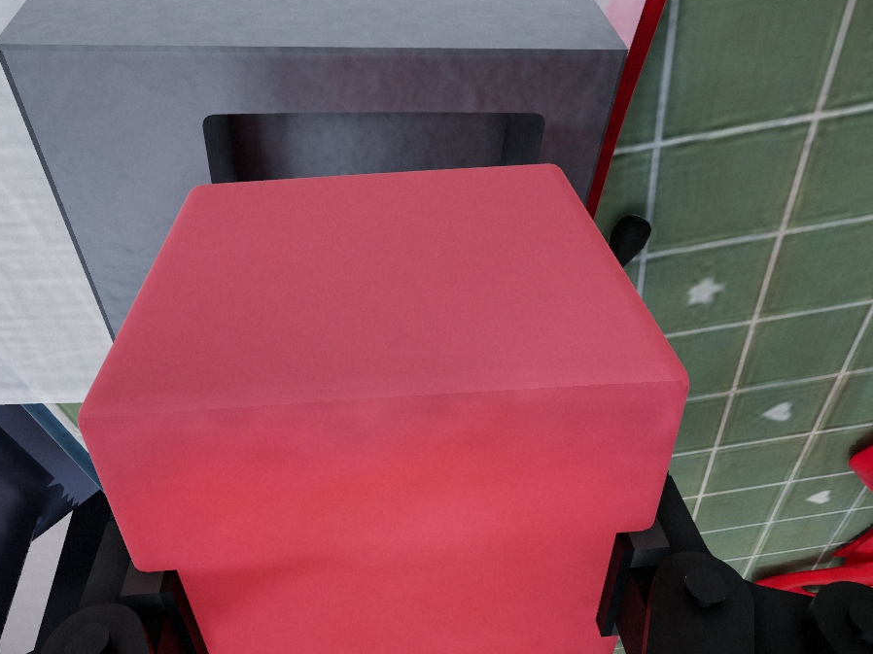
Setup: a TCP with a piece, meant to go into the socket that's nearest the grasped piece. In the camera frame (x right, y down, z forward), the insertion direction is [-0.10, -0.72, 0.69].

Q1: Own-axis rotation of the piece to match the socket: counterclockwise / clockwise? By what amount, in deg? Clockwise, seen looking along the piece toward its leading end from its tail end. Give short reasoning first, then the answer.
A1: Across its leading end, its midline runs from (217, 326) to (541, 307)
Matched to the socket, that would run from (216, 320) to (540, 313)
So it's rolled about 3° counterclockwise
So: clockwise, 3 deg

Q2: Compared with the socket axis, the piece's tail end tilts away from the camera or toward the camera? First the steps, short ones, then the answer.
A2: Leading end at (382, 316)
50 mm back along its center line: (395, 493)
If it were straight, that would be at (398, 523)
The difference has a component of 25.9 px toward the camera
At about 2.98 px/mm, that's 25.9 / 2.98 = 8.7 mm
Its tail end leans asin(8.7 / 50) = 10° that way, so its leading end points away from the camera
So: toward

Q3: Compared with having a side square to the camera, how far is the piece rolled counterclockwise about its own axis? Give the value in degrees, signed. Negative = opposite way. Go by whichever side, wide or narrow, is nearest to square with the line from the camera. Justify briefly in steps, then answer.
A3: Across its leading end, its midline runs from (217, 326) to (541, 307)
Square to the camera, that would run from (218, 329) to (541, 305)
So it's rolled about 1° clockwise
So: -1

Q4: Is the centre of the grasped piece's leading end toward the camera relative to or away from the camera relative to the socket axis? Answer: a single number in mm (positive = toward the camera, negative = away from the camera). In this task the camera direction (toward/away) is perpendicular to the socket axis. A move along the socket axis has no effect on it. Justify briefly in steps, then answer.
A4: Leading end at (382, 316), socket at (375, 245)
Gap along the axis ≈ 33.1 mm
Pushed straight in, it lands at (374, 224)
Its miss has a component of 20.5 px toward the camera
Scale that way ≈ 3.05 px/mm
Offset = 20.5 / 3.05 = 6.7 mm
So: 6.7

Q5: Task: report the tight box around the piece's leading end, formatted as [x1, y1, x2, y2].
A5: [183, 160, 558, 440]

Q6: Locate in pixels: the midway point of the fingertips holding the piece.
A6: (391, 439)

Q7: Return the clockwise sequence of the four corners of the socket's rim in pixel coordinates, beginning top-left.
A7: (195, 112), (547, 111), (502, 339), (242, 348)

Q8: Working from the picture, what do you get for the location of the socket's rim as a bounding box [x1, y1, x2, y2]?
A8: [195, 111, 547, 348]

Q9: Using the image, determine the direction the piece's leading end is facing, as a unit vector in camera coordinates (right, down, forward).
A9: [-0.09, -0.59, 0.80]
